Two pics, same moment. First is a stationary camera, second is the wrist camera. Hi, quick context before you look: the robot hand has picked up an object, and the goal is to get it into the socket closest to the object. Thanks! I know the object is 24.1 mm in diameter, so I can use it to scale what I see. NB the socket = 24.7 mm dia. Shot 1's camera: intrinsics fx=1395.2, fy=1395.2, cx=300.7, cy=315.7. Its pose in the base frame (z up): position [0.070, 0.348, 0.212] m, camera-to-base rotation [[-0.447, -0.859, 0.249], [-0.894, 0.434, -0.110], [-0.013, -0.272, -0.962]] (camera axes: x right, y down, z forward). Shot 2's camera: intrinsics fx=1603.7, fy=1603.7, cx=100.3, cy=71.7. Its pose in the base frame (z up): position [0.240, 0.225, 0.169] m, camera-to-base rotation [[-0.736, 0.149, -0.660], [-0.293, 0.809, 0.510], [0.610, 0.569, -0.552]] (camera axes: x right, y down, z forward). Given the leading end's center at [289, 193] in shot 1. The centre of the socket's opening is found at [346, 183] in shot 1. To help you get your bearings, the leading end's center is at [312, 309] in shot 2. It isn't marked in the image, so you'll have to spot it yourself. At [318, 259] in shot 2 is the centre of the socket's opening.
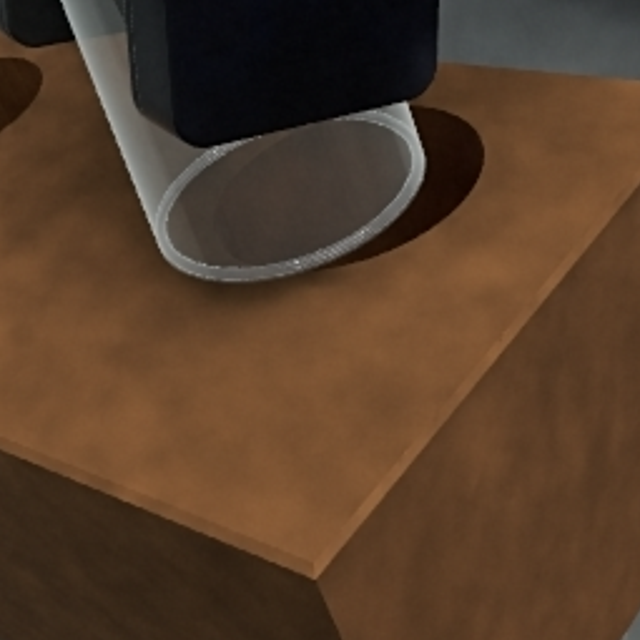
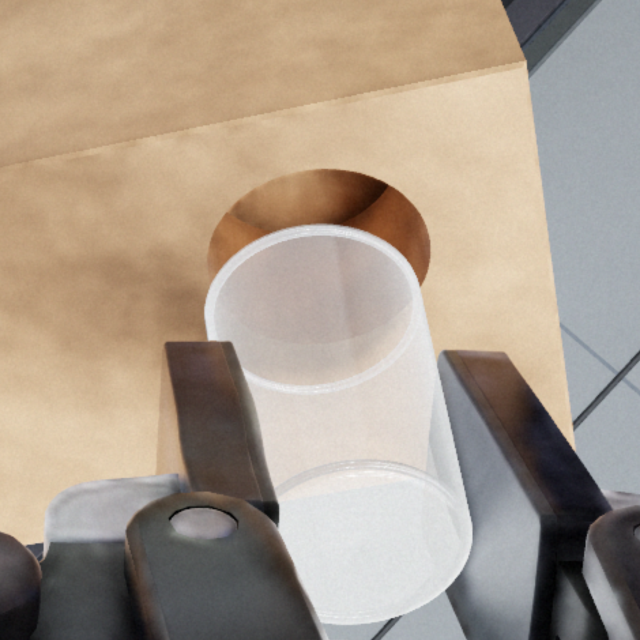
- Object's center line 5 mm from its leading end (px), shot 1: [271, 145]
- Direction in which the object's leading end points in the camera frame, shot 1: [0.29, 0.76, 0.59]
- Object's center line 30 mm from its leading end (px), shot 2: [350, 515]
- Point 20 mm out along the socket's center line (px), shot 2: [340, 385]
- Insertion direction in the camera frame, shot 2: [0.00, -0.53, 0.85]
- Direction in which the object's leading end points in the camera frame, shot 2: [-0.01, -0.53, 0.85]
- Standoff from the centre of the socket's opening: 2.2 mm
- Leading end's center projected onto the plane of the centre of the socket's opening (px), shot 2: [310, 297]
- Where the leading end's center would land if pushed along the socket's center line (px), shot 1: [296, 214]
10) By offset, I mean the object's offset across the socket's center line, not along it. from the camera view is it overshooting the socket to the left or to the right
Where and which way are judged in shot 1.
to the left
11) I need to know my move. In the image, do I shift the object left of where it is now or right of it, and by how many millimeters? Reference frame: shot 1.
Right of it, 5.0 mm
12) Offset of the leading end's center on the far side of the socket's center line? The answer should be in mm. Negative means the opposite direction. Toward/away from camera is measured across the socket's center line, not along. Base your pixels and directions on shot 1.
-2.1
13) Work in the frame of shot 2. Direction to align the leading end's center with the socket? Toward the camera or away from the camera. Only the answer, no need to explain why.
Toward
